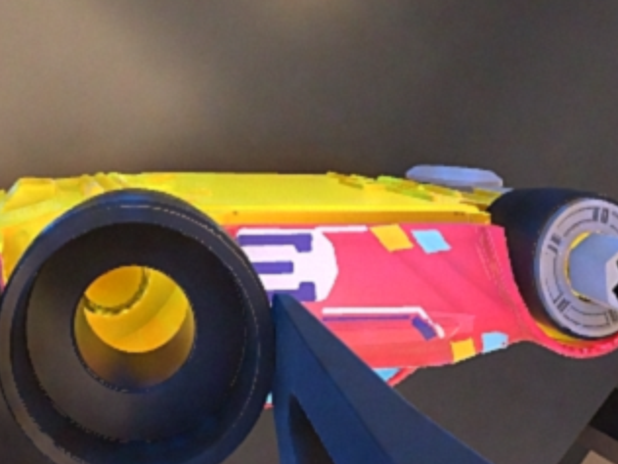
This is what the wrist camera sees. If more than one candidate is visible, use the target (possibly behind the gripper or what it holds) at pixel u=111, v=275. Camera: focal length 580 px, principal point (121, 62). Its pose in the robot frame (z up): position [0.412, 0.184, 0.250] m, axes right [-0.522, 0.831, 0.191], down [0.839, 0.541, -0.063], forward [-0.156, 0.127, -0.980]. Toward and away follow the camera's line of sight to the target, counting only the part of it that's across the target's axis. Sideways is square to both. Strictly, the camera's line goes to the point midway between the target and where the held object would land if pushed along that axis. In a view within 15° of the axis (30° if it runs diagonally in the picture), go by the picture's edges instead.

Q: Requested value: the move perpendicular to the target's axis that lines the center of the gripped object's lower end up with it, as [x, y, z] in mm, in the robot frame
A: [2.9, 1.6, 0.0]
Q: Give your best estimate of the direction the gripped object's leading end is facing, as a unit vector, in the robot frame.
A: [-0.13, 0.18, -0.97]
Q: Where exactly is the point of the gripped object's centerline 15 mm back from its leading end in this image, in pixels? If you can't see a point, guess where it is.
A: (134, 326)
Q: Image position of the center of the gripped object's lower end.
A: (135, 297)
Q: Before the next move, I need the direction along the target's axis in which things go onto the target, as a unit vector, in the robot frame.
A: [0.00, 0.00, -1.00]
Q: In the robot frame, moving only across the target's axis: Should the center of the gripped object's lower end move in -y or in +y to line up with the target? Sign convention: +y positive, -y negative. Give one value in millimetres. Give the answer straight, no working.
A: 2
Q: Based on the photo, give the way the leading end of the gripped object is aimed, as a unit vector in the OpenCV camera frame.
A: [0.03, 0.06, 1.00]
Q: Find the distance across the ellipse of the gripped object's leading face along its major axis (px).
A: 223
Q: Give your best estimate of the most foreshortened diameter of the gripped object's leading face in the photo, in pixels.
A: 216
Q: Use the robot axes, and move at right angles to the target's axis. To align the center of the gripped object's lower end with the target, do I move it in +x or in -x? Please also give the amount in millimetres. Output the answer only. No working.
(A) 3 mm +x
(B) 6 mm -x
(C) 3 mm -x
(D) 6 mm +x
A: A
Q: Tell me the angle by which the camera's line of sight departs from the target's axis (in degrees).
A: 19
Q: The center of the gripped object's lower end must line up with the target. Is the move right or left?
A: left
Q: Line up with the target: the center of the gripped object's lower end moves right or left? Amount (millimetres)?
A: 2 mm left
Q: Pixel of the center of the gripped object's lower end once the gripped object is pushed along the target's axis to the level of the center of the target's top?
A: (112, 262)
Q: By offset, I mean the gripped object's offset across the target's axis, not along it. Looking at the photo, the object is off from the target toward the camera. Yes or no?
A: Yes
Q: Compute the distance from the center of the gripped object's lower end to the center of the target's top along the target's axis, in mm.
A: 26
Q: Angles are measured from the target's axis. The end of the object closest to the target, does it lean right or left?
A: It leans right.
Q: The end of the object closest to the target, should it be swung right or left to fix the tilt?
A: It should be swung left.
